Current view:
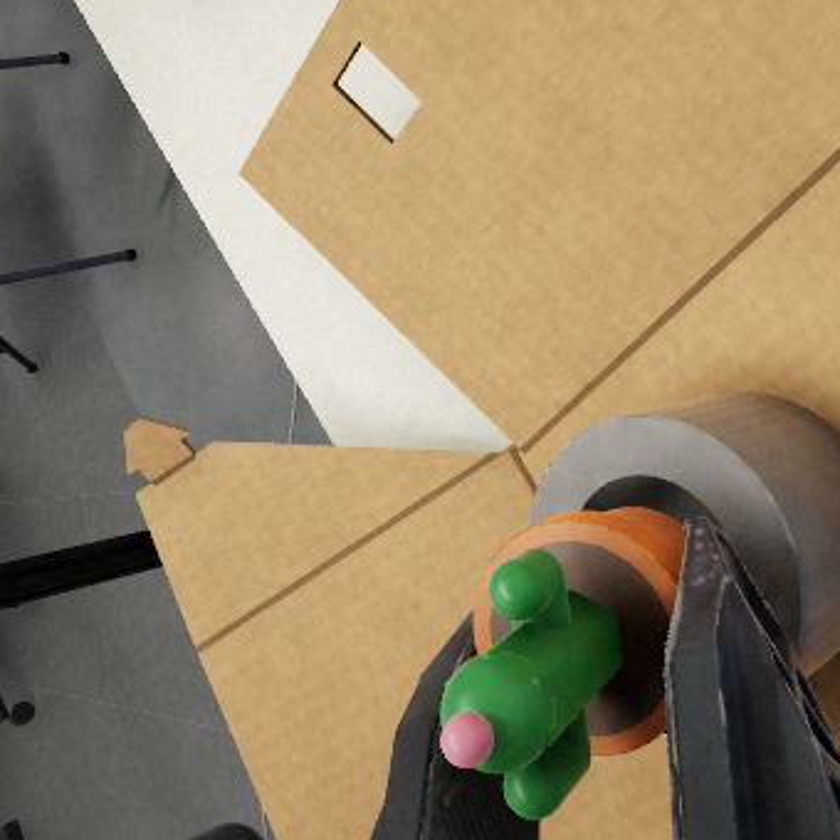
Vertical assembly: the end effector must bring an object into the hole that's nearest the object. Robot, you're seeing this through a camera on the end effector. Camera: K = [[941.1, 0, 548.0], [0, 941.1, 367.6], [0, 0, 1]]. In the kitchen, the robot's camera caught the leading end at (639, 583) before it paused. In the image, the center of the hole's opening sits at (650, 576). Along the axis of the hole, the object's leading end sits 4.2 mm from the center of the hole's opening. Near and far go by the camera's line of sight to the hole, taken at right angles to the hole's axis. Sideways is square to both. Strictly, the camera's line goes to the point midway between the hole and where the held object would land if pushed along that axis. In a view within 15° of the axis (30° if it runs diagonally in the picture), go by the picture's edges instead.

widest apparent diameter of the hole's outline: 211 px
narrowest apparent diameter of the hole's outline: 163 px
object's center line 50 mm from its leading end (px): (516, 694)
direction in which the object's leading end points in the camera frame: [0.40, -0.07, 0.91]
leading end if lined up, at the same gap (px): (637, 582)
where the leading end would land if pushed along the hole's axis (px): (653, 577)
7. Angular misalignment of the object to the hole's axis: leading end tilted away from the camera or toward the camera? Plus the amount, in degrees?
away, 14.3°
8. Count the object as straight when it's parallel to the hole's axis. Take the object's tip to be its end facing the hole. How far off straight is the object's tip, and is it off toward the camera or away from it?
14.3°, away from the camera
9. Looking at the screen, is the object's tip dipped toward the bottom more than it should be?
No
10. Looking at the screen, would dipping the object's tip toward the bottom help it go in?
Yes
